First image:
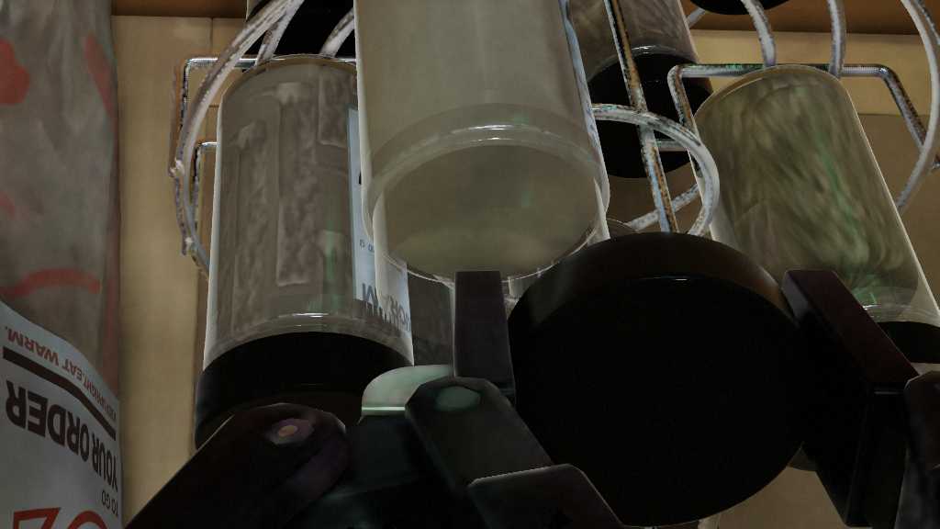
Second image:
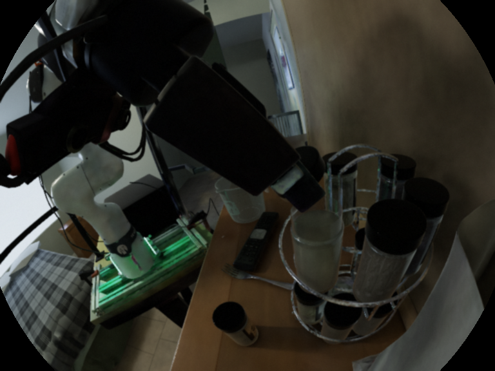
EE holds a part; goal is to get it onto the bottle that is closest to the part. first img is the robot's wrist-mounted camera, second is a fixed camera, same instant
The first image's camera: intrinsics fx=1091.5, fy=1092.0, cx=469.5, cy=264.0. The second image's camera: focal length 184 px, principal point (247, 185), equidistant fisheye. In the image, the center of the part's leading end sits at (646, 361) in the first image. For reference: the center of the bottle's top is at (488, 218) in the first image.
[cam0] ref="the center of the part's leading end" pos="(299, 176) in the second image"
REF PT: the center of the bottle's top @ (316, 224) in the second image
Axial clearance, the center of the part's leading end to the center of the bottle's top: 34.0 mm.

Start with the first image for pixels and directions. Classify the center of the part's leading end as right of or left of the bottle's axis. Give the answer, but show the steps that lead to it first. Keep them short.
Leading end at (646, 361), bottle at (488, 218)
Gap along the axis ≈ 34.0 mm
Pushed straight on, it lands at (608, 190)
Its miss has a component of 123.0 px right
Scale that way ≈ 5.87 px/mm
Offset = 123.0 / 5.87 = 21.0 mm
Final answer: Right

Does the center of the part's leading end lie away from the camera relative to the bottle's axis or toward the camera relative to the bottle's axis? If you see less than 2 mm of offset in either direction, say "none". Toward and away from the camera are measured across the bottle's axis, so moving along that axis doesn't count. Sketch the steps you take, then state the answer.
The first image: leading end at (646, 361), bottle at (488, 218)
The second image: leading end at (299, 176), bottle at (316, 224)
Let g be the gap along the axis, d the offset away from the first image's camera, and s the offset to the right in the first image
s ≈ 21.0 mm
In the first image it looks 24.8 mm out along the axis: 0.78 g + 0.62 d - 0.04 s = 24.8
In the second image it looks -10.9 mm across the axis (right is positive): 0.89 d - 0.46 s = -10.9
Solving: g = 34.0 mm, d = -1.4 mm
Final answer: none

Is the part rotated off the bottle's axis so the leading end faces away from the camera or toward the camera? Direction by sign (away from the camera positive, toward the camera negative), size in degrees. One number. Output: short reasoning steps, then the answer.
If it were straight, the part would be seen about 60° from end-on
It's seen about 36° from end-on
Its rear end leans 60 - 36 = 24° toward the camera, so its leading end points away from the camera
Final answer: 24

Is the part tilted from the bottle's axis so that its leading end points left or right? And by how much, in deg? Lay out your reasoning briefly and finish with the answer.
Leading end at (646, 361)
10 mm back along its center line: (656, 402)
If it were straight, that would be at (659, 420)
The difference has a component of 1.6 px left
At about 6.98 px/mm, that's 1.6 / 6.98 = 0.2 mm
Its rear end leans asin(0.2 / 10) = 1° that way, so its leading end points right
Final answer: Right, 1°
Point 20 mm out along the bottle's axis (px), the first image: (501, 314)
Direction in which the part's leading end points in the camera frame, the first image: [0.00, -0.51, 0.86]
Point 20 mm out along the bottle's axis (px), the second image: (315, 202)
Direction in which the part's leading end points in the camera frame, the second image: [0.61, 0.67, 0.43]
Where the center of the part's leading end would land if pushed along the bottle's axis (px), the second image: (303, 211)

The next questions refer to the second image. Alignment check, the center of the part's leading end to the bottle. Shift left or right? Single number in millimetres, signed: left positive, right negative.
-10.0

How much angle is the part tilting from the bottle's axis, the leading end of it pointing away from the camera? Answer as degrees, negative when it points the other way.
12

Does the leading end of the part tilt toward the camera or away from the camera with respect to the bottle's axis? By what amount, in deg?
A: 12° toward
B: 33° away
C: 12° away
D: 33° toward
C
